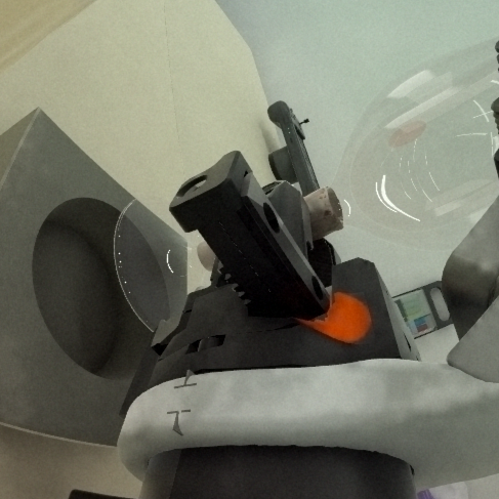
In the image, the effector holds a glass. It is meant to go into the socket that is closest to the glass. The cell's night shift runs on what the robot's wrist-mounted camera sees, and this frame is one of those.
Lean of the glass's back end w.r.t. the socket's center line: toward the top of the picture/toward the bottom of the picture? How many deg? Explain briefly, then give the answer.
Leading end at (170, 268)
50 mm back along its center line: (270, 233)
If it were straight, that would be at (272, 234)
The difference has a component of 1.5 px toward the top of the picture
At about 2.54 px/mm, that's 1.5 / 2.54 = 0.6 mm
Its back end leans asin(0.6 / 50) = 1° that way, so its leading end points toward the bottom of the picture
Answer: up, 1°

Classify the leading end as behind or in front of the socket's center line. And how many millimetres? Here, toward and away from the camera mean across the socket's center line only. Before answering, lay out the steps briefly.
Leading end at (170, 268), socket at (110, 286)
Gap along the axis ≈ 8.6 mm
Pushed straight in, it lands at (155, 273)
Its miss has a component of 46.9 px away from the viewer
Scale that way ≈ 1.49 px/mm
Offset = 46.9 / 1.49 = 31.5 mm
Answer: behind, 31.5 mm

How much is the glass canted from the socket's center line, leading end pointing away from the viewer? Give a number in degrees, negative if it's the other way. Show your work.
Leading end at (170, 268)
50 mm back along its center line: (270, 233)
If it were straight, that would be at (272, 234)
The difference has a component of 1.5 px toward the viewer
At about 0.79 px/mm, that's 1.5 / 0.79 = 1.9 mm
Its back end leans asin(1.9 / 50) = 2° that way, so its leading end points away from the viewer
Answer: 2

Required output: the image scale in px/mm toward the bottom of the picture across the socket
2.6
